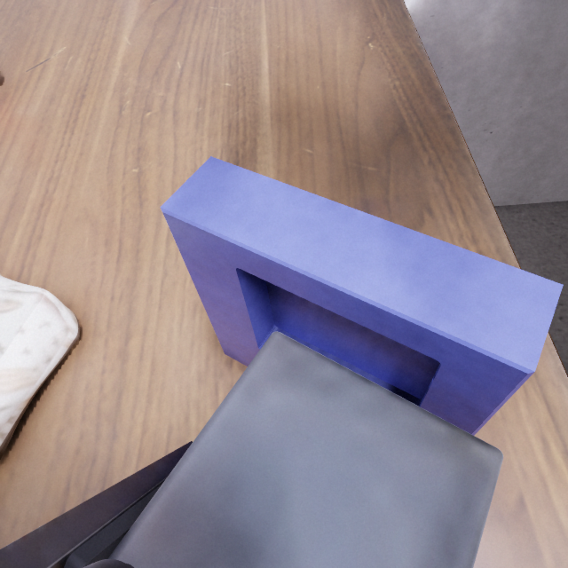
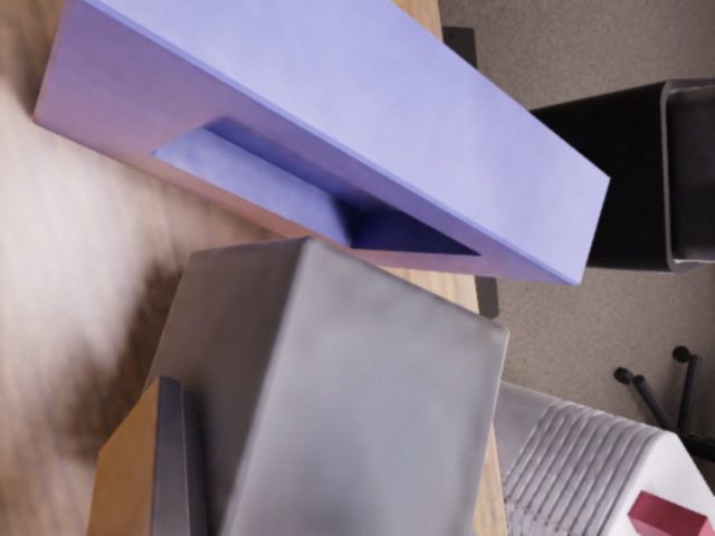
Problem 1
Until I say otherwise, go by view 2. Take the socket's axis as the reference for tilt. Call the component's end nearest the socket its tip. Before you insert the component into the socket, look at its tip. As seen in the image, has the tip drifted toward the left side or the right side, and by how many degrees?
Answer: The left side, 4 degrees
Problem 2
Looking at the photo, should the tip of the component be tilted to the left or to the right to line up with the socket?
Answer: To the right.
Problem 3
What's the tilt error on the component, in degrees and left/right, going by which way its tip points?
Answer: 4° left
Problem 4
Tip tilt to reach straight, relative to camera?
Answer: 5° toward the camera.
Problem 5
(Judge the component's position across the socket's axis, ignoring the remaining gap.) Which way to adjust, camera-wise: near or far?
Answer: Near.
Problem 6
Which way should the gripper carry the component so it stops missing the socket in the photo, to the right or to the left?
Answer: It should carry it to the left.
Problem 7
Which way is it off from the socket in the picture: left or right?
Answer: Right
